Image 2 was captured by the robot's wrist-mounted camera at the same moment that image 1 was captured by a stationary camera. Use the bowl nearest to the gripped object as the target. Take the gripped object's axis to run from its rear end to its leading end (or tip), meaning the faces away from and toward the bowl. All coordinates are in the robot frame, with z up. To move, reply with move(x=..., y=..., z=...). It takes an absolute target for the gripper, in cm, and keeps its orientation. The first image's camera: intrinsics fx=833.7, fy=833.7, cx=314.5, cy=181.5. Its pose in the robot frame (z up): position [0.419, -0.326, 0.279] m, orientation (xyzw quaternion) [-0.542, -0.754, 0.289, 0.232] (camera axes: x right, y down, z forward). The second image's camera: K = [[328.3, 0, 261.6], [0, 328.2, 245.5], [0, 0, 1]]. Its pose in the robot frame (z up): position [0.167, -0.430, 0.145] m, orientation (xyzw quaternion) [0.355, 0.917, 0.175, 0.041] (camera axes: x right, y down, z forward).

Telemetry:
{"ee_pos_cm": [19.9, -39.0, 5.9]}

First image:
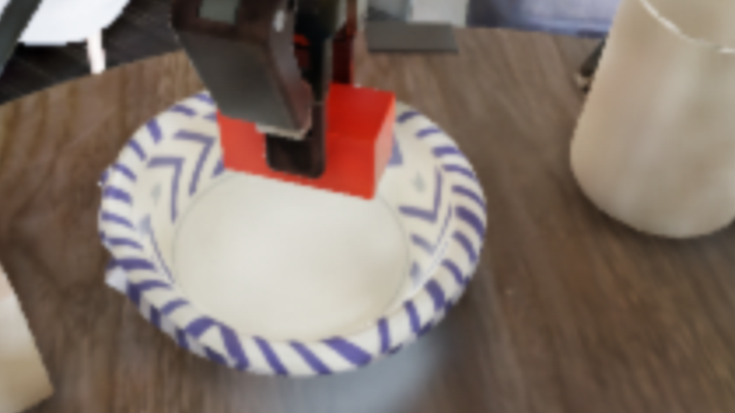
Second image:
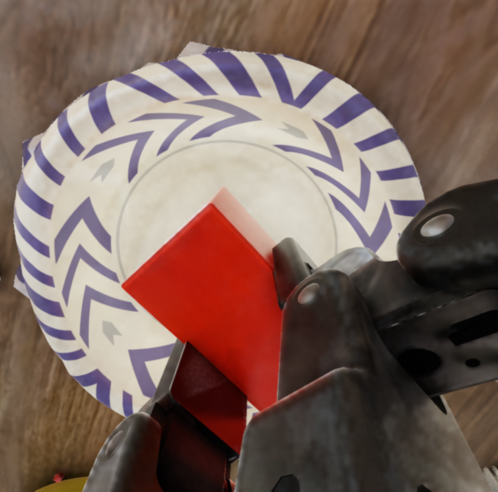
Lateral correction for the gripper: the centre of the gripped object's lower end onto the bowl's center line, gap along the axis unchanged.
move(x=20.9, y=-39.1, z=5.9)
